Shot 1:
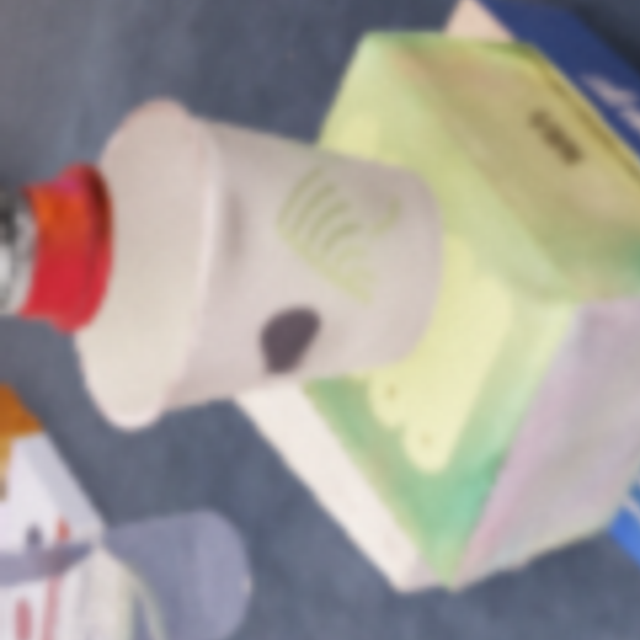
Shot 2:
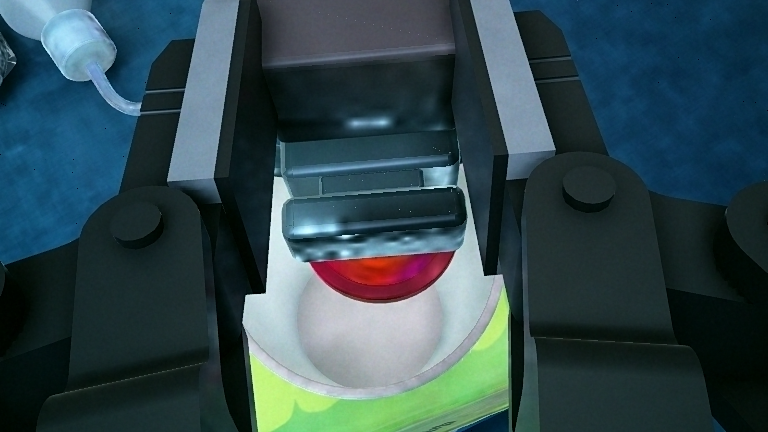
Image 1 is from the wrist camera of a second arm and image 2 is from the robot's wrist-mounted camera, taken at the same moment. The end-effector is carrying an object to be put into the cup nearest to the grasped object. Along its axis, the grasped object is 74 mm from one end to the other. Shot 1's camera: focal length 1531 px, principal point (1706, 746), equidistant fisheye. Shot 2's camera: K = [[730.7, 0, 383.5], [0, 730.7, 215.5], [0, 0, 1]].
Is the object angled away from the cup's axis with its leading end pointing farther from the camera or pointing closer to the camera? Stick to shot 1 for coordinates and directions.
Closer
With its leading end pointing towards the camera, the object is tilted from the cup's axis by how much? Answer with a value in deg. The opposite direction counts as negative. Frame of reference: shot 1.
2
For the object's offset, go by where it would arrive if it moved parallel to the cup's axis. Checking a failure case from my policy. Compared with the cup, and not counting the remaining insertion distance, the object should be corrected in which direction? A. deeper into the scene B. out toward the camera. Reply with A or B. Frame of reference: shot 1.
B
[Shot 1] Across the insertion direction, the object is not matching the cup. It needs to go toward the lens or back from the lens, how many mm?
Toward the lens, 4 mm.
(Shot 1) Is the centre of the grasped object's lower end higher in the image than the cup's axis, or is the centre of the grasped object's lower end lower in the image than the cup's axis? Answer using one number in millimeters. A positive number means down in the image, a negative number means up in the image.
-4
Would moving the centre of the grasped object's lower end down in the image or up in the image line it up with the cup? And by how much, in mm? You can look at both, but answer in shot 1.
Down, 4 mm
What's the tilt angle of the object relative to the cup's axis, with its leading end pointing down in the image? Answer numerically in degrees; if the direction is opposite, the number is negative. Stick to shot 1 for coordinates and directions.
-2
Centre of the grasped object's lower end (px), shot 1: (86, 246)
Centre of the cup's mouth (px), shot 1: (136, 263)
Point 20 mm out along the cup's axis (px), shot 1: (69, 265)
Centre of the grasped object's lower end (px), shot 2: (380, 230)
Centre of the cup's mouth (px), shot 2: (360, 250)
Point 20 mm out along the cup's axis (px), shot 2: (355, 224)
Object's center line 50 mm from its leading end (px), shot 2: (367, 125)
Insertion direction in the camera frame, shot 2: [0.03, 0.34, 0.94]
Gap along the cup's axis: 13 mm
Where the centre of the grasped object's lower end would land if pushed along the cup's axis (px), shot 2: (382, 247)
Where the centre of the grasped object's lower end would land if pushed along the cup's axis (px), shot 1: (131, 245)
